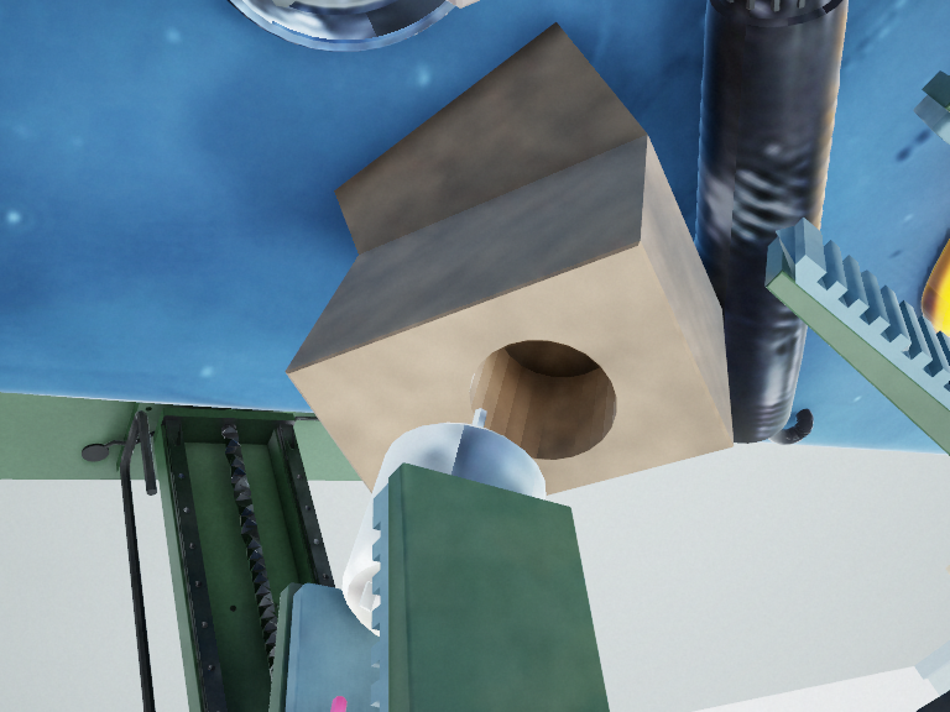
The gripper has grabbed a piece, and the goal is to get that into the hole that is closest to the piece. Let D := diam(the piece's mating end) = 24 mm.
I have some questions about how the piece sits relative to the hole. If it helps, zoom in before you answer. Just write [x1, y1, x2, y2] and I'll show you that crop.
[260, 140, 700, 580]
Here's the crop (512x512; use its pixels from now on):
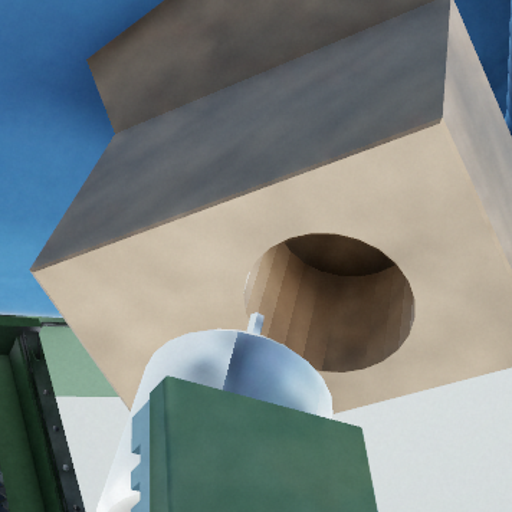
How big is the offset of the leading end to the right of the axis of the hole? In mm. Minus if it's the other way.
-9.5
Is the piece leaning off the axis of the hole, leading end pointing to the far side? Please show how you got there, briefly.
If it were straight, the piece would be seen about 39° from end-on
It's seen about 47° from end-on
Its tail end leans 47 - 39 = 8° to the far side, so its leading end points to the near side
=> No
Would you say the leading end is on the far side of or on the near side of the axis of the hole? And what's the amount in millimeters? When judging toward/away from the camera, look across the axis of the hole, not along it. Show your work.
Leading end at [257, 317], hole at [328, 305]
Gap along the axis ≈ 19.0 mm
Pushed straight in, it lands at [279, 241]
Its miss has a component of 50.8 px to the near side
Scale that way ≈ 5.34 px/mm
Offset = 50.8 / 5.34 = 9.5 mm
=> 9.5 mm to the near side
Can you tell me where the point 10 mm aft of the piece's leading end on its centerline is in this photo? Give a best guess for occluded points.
[243, 373]
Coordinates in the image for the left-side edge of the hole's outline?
[244, 285]
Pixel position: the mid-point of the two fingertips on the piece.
[184, 488]
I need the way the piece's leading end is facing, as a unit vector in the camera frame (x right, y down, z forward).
[0.18, -0.66, 0.73]
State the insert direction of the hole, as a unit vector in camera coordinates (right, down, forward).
[0.18, -0.55, 0.82]
